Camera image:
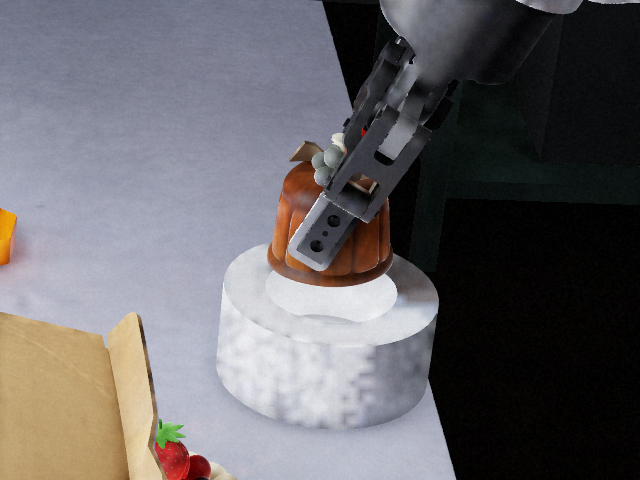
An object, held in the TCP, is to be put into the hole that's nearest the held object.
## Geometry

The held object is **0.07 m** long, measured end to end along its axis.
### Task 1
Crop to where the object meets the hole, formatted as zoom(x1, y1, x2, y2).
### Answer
zoom(190, 80, 500, 390)
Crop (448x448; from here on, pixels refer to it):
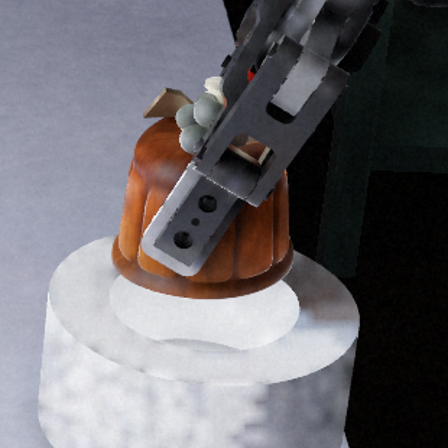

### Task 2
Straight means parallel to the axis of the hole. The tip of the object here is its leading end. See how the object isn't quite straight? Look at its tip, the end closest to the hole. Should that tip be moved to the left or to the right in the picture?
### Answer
Left

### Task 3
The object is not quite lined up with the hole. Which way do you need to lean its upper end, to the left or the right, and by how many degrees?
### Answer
To the right, 4°

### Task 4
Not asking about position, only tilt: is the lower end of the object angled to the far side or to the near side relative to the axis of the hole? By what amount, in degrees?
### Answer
near side, 1°

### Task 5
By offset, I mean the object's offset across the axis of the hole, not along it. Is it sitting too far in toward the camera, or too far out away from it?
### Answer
Too far out away from it

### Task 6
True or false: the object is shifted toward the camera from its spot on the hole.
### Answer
False
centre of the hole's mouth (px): (204, 301)
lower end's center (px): (202, 259)
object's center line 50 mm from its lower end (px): (208, 129)
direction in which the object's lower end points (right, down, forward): [-0.04, 0.89, 0.46]
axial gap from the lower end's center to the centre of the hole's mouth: 7.9 mm
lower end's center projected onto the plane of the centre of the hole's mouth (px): (200, 279)
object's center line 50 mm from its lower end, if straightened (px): (217, 131)
